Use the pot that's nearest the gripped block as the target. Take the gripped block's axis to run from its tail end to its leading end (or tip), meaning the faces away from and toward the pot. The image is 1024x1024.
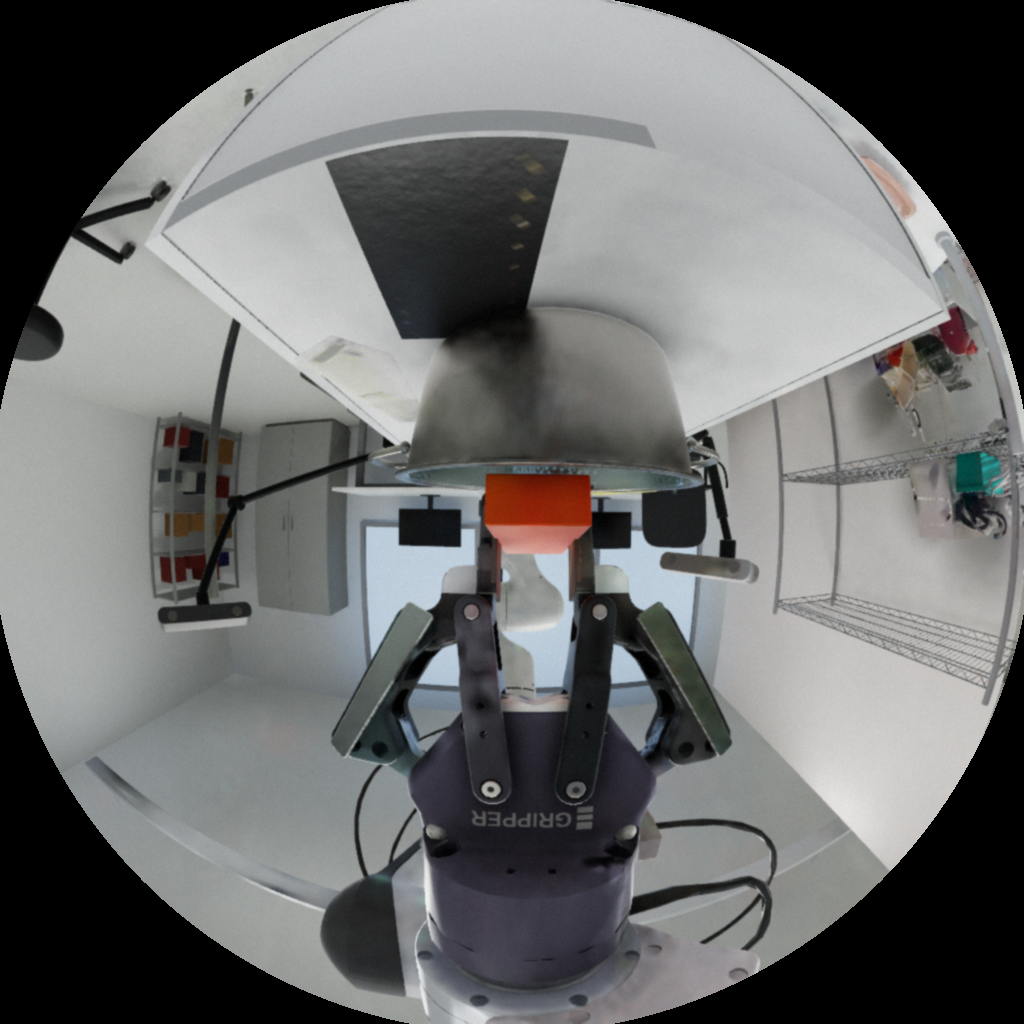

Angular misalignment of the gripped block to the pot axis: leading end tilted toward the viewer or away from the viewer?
Away

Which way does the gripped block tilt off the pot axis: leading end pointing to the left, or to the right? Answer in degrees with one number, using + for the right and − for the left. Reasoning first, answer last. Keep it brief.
Leading end at [535, 507]
10 mm back along its center line: [534, 532]
If it were straight, that would be at [534, 532]
The difference has a component of 0.2 px to the right
At about 2.56 px/mm, that's 0.2 / 2.56 = 0.1 mm
Its tail end leans asin(0.1 / 10) = 1° that way, so its leading end points to the left
Answer: -1

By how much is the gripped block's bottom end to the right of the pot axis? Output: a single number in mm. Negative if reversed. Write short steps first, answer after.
Leading end at [535, 507], pot at [549, 482]
Gap along the axis ≈ 10.5 mm
Pushed straight in, it lands at [535, 480]
Its miss has a component of 13.5 px to the left
Scale that way ≈ 2.48 px/mm
Offset = 13.5 / 2.48 = 5.4 mm
Answer: -5.4

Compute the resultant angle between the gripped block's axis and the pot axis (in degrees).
11
